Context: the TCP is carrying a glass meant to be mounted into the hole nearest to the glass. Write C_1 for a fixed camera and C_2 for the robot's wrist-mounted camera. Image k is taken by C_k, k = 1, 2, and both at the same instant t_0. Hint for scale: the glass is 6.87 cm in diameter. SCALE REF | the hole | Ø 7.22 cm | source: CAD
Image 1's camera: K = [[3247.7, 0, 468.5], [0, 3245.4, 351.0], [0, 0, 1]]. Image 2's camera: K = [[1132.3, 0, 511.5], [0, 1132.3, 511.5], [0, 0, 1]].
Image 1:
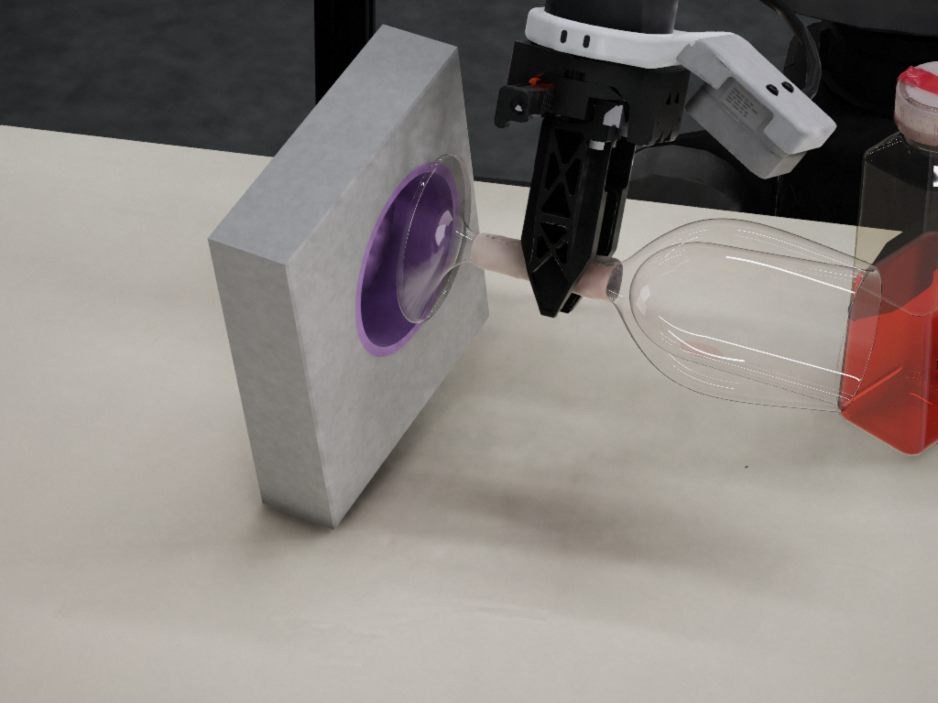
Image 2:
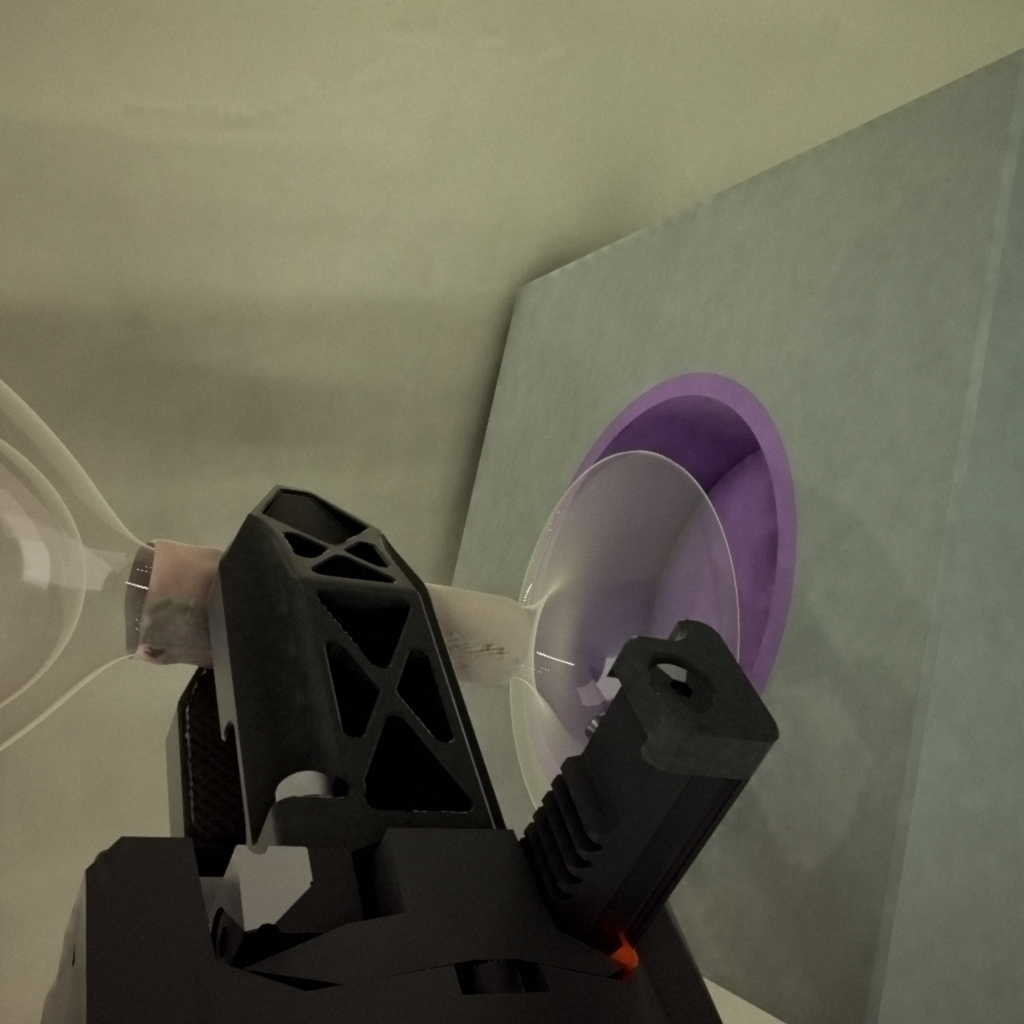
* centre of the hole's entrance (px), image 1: [407, 259]
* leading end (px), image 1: [431, 238]
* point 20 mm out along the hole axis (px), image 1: [452, 274]
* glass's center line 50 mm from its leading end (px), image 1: [548, 265]
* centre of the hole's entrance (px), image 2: [638, 593]
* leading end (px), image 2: [613, 652]
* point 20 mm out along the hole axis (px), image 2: [539, 566]
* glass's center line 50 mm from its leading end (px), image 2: [329, 621]
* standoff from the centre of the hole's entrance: 4.8 mm
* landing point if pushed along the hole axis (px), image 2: [636, 658]
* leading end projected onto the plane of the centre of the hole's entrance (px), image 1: [421, 234]

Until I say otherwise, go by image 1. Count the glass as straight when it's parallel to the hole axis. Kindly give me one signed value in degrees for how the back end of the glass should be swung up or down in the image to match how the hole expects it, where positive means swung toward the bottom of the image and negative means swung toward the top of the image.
+4.8°

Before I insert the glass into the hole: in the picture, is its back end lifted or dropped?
Lifted

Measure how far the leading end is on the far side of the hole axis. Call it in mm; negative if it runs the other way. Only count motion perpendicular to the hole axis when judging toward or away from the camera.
4.3

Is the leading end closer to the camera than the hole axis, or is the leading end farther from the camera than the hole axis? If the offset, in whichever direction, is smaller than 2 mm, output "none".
farther

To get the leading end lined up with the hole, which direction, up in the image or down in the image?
down

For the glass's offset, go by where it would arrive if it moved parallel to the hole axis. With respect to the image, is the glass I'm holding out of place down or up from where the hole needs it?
up

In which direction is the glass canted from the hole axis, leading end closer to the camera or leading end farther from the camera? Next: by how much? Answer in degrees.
closer, 3.9°
